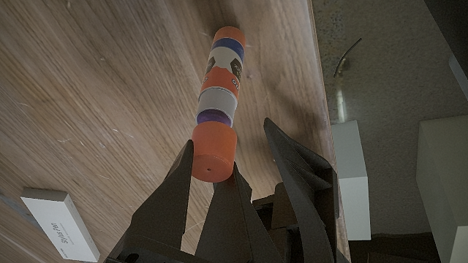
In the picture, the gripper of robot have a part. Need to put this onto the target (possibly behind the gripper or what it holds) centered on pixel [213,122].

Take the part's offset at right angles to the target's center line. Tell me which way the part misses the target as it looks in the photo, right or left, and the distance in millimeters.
Right, 2.3 millimeters
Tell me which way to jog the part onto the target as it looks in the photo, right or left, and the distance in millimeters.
Left, 2.3 millimeters
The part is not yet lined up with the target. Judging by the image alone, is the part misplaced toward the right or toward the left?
Toward the right
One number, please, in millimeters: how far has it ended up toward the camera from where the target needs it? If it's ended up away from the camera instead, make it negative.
+5.7 mm
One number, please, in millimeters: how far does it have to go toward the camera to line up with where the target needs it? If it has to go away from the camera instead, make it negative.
-5.7 mm
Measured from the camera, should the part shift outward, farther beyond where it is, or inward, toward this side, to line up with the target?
Outward
